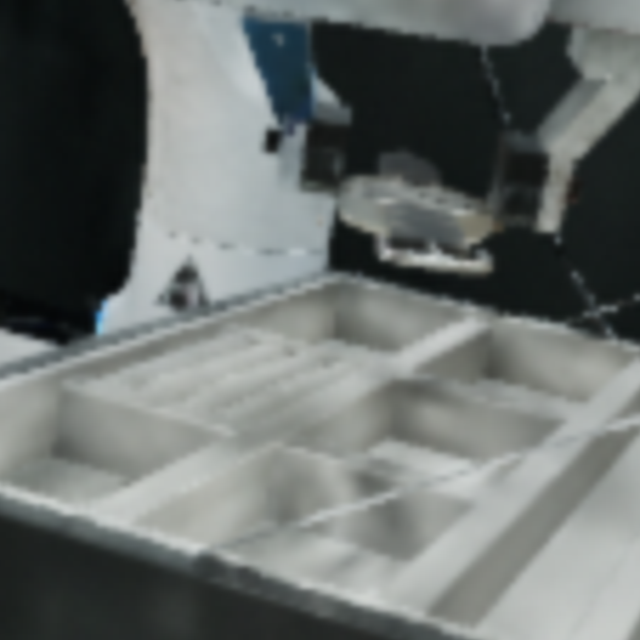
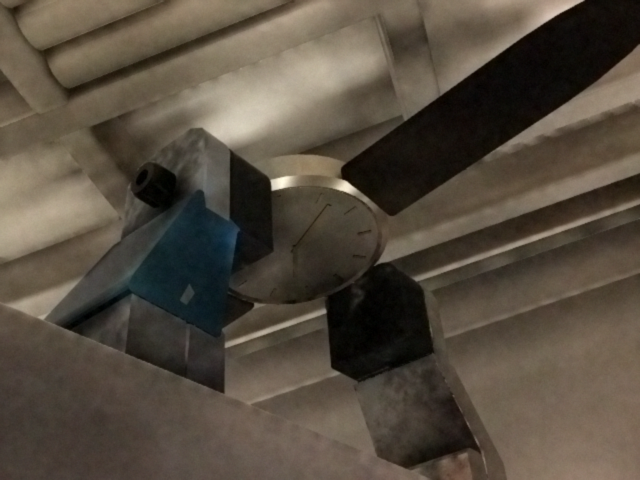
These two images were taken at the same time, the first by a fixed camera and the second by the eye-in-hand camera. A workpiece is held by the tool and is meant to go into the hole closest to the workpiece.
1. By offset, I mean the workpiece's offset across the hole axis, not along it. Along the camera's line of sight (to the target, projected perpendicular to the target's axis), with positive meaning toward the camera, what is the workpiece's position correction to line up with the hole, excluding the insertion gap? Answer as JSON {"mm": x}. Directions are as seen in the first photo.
{"mm": 8.1}
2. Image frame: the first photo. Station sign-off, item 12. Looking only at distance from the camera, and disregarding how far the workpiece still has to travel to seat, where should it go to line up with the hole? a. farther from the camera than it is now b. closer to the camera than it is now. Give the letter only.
b
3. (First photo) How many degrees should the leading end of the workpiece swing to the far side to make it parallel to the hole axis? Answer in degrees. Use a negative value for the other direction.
-1
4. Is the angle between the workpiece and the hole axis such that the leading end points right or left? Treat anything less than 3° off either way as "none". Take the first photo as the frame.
none
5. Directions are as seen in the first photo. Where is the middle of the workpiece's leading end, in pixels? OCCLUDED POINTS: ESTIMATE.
x=411, y=228
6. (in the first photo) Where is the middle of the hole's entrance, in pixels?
x=440, y=424
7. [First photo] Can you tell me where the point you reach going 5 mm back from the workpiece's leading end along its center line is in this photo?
x=415, y=206
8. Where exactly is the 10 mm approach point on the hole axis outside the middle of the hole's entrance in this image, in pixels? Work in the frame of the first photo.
x=448, y=382
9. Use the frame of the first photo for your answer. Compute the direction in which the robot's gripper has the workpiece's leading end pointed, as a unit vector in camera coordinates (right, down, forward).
[-0.16, 0.95, 0.27]
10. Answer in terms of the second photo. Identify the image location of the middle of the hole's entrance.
x=268, y=142
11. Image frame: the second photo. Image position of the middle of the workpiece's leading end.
x=289, y=218
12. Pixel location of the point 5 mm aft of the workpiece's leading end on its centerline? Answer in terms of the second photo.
x=292, y=238
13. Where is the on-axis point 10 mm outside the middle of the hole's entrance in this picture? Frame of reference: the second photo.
x=274, y=170
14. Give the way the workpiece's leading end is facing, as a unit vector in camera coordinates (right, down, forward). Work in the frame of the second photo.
[-0.17, -0.74, 0.65]
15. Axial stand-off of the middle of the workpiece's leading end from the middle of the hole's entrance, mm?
41.1 mm
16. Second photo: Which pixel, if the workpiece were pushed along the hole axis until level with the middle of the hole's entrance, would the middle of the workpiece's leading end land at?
x=259, y=86
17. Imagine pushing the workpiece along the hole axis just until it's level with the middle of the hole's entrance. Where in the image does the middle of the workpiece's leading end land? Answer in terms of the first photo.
x=380, y=403
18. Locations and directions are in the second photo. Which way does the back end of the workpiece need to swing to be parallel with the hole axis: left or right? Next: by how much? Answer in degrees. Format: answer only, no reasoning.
Right, 2°
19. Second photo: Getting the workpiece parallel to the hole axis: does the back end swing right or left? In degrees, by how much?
Right, 2°
